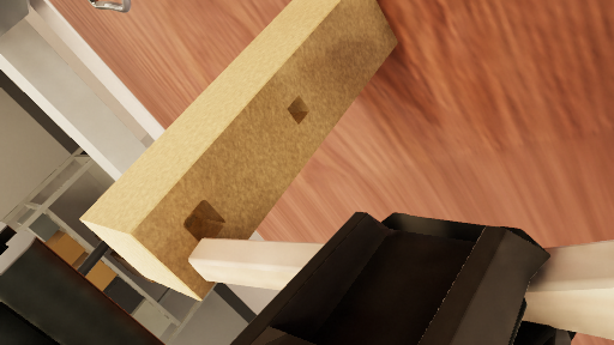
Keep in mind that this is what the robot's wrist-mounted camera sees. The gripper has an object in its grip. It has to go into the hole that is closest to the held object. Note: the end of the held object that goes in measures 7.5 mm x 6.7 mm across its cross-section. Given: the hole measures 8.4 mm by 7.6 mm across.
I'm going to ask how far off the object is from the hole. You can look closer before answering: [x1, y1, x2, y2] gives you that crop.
[120, 155, 310, 345]
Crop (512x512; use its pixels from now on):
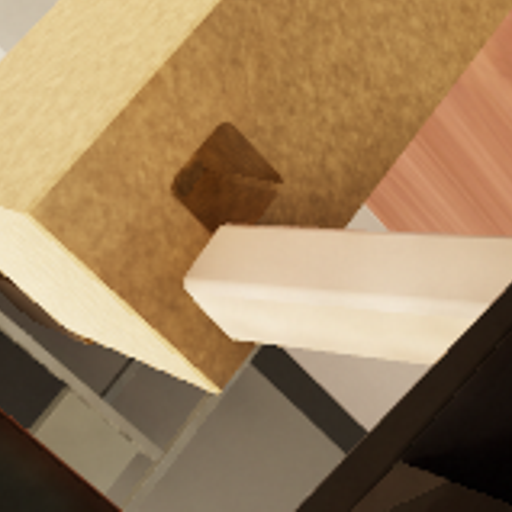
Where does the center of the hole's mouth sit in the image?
(228, 185)
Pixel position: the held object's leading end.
(224, 280)
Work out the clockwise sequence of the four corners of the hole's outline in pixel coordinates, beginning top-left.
(225, 116), (287, 183), (231, 254), (165, 187)
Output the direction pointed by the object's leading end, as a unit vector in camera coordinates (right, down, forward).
[-0.77, 0.04, 0.64]
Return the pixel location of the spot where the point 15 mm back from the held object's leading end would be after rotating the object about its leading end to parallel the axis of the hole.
(331, 314)
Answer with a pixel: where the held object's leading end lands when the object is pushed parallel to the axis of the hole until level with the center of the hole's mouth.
(211, 276)
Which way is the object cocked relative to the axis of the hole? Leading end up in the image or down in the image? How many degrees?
7° down
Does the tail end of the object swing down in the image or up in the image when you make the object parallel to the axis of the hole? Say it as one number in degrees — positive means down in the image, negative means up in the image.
7
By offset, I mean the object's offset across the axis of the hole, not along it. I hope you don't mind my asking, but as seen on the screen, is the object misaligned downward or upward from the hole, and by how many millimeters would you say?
Downward, 7.4 mm
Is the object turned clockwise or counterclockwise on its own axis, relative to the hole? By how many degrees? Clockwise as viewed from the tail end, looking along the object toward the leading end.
1° clockwise
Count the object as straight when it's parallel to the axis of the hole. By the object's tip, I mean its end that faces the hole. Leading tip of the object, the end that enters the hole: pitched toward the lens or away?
Toward the lens
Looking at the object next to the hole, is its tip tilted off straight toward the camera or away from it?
Its tip is tilted off toward the camera.
